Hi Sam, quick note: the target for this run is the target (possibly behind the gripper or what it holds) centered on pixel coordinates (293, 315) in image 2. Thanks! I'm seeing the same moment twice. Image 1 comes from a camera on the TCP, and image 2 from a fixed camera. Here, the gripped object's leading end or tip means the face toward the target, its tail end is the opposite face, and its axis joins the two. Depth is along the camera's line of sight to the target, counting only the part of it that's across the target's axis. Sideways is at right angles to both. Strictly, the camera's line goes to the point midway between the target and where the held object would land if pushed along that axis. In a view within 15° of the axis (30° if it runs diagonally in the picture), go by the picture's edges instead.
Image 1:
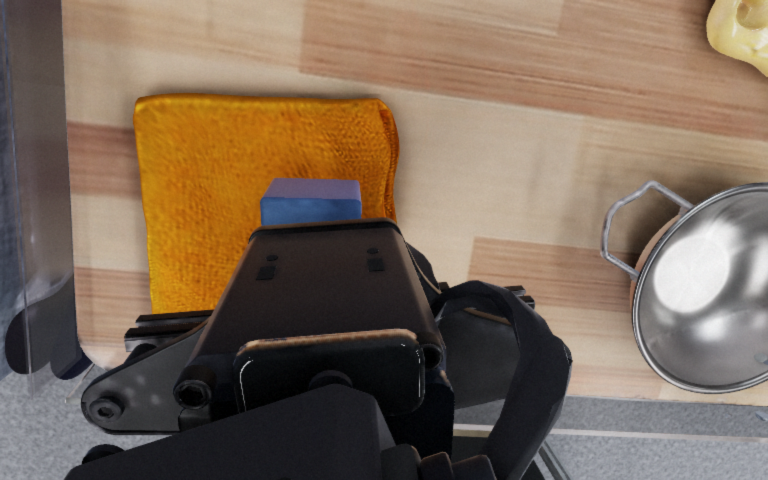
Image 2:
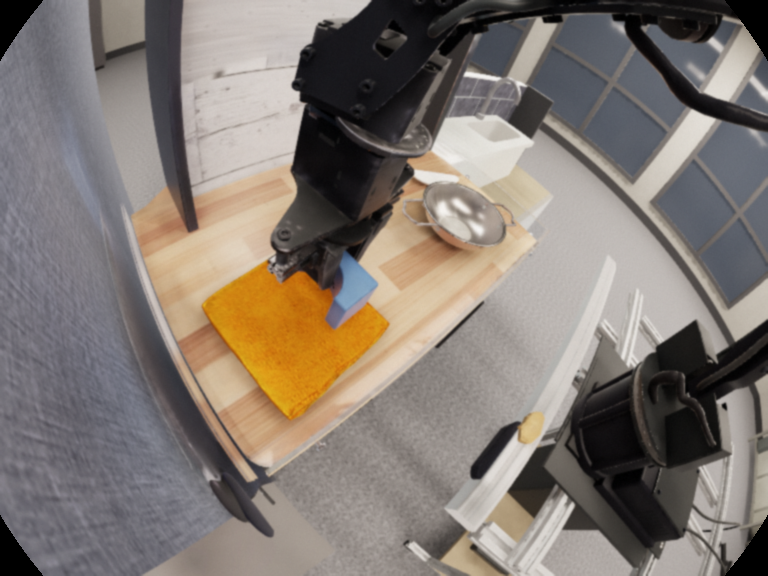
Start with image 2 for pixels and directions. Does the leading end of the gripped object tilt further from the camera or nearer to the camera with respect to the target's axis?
Further
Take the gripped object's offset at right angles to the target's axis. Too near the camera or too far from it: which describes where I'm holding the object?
Too far from it.
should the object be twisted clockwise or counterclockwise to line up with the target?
counterclockwise
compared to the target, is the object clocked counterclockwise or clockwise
clockwise
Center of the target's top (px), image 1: [269, 233]
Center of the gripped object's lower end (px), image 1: [316, 256]
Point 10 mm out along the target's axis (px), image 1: [265, 239]
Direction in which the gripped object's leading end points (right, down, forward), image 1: [-0.10, -0.33, 0.94]
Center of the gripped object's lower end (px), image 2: [320, 286]
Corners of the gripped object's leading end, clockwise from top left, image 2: [276, 266], [310, 246], [365, 305], [333, 331]
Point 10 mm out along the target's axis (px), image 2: [293, 308]
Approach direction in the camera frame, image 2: [-0.26, 0.55, 0.80]
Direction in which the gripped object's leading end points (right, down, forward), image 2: [-0.32, 0.49, 0.81]
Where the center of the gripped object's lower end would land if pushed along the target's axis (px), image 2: [317, 303]
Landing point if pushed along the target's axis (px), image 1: [319, 241]
